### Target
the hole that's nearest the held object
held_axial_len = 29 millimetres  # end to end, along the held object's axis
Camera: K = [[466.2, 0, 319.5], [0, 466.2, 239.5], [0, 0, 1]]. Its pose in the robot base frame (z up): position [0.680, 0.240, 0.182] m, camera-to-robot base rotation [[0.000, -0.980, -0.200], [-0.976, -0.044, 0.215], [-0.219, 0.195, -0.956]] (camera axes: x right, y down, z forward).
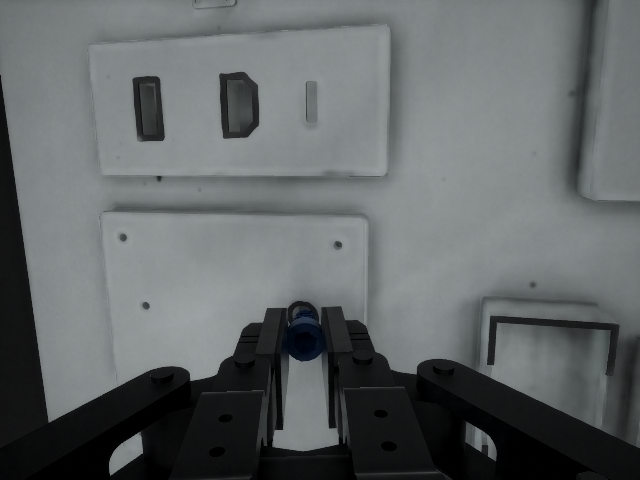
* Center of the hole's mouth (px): (302, 316)
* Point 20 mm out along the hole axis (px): (288, 336)
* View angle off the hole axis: 25°
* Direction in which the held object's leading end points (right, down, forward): [-0.03, -0.09, 1.00]
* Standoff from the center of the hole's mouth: 4 mm
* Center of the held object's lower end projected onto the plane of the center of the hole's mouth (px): (307, 316)
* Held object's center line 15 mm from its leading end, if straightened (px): (294, 335)

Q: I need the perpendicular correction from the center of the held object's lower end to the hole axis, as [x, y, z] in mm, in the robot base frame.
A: [-0.2, 2.0, 0.0]

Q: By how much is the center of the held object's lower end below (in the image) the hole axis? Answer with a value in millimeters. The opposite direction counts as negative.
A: 0

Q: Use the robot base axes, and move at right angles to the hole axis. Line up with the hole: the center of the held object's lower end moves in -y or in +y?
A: +y

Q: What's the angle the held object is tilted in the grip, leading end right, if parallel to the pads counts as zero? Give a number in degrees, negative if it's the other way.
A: 0

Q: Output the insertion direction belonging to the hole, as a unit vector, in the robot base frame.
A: [0.00, 0.00, -1.00]

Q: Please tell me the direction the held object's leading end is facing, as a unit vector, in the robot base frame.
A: [-0.11, 0.25, -0.96]

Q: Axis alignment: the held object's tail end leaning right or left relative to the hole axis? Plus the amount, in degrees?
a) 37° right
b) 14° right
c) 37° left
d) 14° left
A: b

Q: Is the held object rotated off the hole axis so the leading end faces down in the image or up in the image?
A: Down

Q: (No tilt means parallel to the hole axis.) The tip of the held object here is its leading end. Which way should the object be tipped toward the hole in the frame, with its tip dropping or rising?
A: rising
